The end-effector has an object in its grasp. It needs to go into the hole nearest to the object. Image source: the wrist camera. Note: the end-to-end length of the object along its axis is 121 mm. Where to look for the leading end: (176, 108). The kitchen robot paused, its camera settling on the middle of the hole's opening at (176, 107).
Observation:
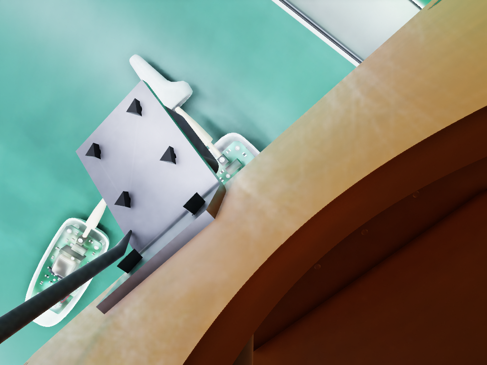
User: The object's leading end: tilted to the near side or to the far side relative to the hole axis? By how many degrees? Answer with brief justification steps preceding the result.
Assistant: If it were straight, the object would be seen about 79° from end-on
It's seen about 78° from end-on
Its tail end leans 79 - 78 = 1° to the near side, so its leading end points to the far side
Answer: Far side, 1°
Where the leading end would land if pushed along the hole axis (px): (173, 104)
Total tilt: 1°
